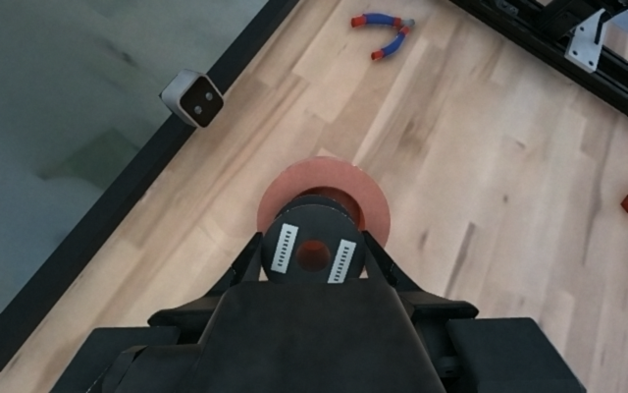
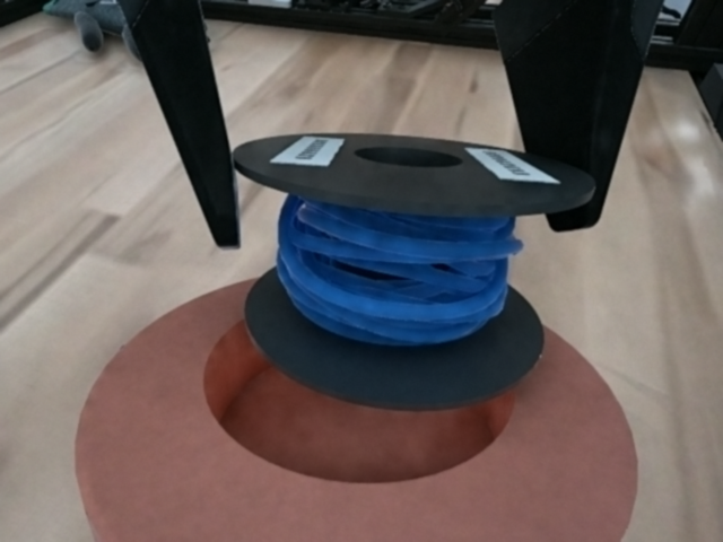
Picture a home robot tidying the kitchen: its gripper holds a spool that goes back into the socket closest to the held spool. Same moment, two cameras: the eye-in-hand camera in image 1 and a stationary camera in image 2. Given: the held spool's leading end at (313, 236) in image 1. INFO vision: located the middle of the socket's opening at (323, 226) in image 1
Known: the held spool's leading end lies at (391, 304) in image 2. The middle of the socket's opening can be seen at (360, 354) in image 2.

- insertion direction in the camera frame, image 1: [0.01, -0.25, 0.97]
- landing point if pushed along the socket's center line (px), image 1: (313, 231)
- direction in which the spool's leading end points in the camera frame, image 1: [0.01, -0.19, 0.98]
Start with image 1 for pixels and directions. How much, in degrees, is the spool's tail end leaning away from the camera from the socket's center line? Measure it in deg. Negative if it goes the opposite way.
-4
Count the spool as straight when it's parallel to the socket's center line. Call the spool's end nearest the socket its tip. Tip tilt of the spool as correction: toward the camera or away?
As correction, the tip should be tilted 4° toward the camera.
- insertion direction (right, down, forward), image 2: [-0.05, 0.92, 0.38]
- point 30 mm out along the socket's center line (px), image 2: (367, 238)
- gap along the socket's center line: 10.9 mm
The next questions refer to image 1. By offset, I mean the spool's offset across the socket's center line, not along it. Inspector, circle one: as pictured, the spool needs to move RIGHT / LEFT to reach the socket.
Right
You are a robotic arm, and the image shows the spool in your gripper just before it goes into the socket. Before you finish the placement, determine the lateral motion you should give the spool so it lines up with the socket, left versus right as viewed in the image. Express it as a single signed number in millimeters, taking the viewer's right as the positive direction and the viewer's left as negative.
+8.7 mm
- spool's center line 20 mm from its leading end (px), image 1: (313, 246)
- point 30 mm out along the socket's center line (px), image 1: (324, 242)
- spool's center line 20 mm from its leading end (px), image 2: (399, 229)
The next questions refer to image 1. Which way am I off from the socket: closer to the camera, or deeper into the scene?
Deeper into the scene.
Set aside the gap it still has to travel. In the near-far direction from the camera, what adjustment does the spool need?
Move it nearer the camera.
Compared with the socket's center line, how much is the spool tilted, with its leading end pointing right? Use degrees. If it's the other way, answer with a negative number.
0
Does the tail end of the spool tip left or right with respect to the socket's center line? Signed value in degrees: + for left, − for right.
0
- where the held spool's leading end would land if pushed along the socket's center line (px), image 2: (388, 341)
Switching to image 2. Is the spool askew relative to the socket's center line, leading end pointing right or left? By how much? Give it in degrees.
1 degree left
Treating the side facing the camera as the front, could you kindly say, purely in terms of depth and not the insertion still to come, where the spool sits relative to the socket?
Behind it
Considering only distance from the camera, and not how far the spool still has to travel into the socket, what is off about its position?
It is too far from the camera
